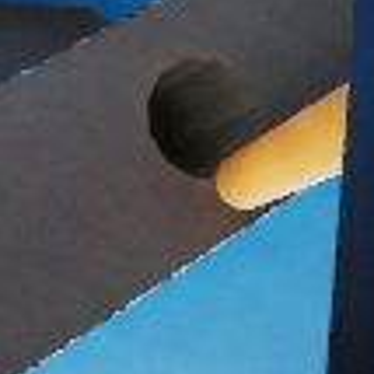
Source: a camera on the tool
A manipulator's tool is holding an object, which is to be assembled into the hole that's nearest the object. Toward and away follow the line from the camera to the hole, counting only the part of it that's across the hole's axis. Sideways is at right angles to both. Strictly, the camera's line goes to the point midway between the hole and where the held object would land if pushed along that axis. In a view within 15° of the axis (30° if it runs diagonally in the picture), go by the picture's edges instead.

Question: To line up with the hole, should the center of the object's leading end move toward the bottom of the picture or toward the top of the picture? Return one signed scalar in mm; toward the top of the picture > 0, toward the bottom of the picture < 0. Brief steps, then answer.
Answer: Leading end at (236, 184), hole at (204, 118)
Gap along the axis ≈ 0.9 mm
Pushed straight in, it lands at (230, 186)
Its miss has a component of 73.3 px toward the bottom of the picture
Scale that way ≈ 14.12 px/mm
Offset = 73.3 / 14.12 = 5.2 mm
Final answer: 5.2
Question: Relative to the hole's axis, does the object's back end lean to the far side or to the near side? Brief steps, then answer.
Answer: Leading end at (236, 184)
10 mm back along its center line: (312, 145)
If it were straight, that would be at (306, 150)
The difference has a component of 7.8 px to the far side
At about 12.72 px/mm, that's 7.8 / 12.72 = 0.6 mm
Its back end leans asin(0.6 / 10) = 3° that way, so its leading end points to the near side
Final answer: far side
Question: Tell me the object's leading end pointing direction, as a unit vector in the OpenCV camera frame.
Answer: [-0.58, 0.35, 0.73]
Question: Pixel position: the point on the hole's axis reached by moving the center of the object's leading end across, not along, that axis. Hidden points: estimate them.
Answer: (209, 114)
